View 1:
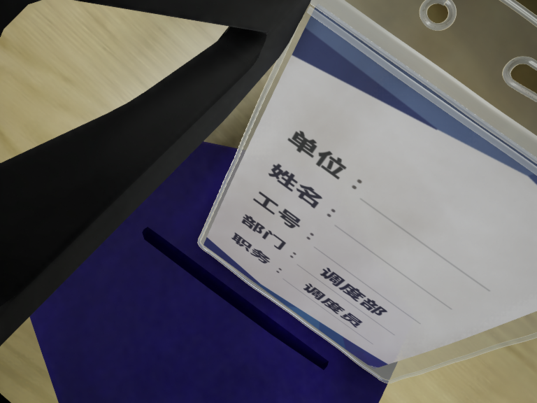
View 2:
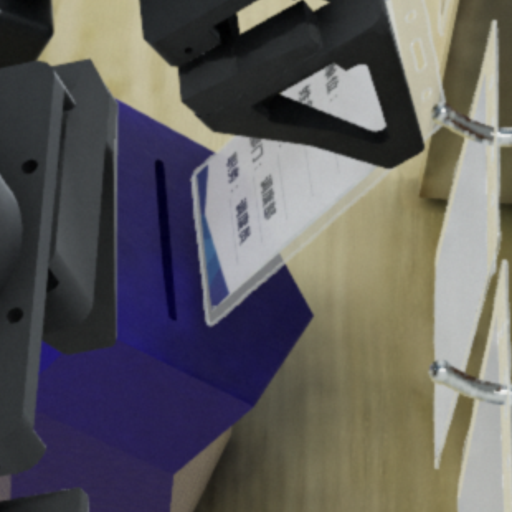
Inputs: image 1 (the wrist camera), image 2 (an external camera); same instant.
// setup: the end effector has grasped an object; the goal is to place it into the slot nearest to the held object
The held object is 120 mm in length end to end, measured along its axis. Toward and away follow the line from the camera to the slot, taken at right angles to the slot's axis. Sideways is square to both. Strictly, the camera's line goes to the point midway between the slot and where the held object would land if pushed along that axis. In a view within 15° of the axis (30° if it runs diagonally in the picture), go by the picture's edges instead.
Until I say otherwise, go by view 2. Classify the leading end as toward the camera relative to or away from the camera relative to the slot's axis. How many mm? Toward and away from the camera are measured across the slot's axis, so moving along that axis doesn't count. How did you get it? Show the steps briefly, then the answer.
View 2: leading end at [198, 250], slot at [165, 237]
View 1: leading end at [289, 313], slot at [233, 298]
Let g be the gap along the axis, d the offset away from view 2's camera, and s the offset downward in view 2
s ≈ 11.3 mm
In view 2 it looks 5.4 mm out along the axis: 0.85 g + 0.53 d = 5.4
In view 1 it looks 16.6 mm across the axis (right is positive): -0.87 d + 0.5 s = 16.6
Solving: g = 14.2 mm, d = -12.6 mm
Final answer: 12.6 mm toward

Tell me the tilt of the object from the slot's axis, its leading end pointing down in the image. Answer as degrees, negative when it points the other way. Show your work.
Leading end at [198, 250]
50 mm back along its center line: [293, 166]
If it were straight, that would be at [291, 166]
The difference has a component of 1.4 px down in the image
At about 2.94 px/mm, that's 1.4 / 2.94 = 0.5 mm
Its back end leans asin(0.5 / 50) = 1° that way, so its leading end points up in the image
Final answer: -1

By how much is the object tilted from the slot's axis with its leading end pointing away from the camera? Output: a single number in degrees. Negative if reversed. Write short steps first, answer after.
If it were straight, the object would be seen about 58° from end-on
It's seen about 59° from end-on
Its back end leans 59 - 58 = 1° away from the camera, so its leading end points toward the camera
Final answer: -1
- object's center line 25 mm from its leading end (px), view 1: [318, 290]
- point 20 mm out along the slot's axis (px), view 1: [248, 281]
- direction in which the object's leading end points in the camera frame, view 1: [-0.29, 0.44, 0.85]
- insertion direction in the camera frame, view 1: [-0.29, 0.43, 0.86]
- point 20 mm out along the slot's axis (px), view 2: [200, 204]
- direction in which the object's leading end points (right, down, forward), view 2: [-0.67, 0.60, 0.43]
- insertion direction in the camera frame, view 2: [-0.66, 0.61, 0.45]
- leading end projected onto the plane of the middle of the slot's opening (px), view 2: [172, 273]
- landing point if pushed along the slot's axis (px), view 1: [276, 323]

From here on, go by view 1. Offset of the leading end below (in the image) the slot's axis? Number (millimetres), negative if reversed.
7.4
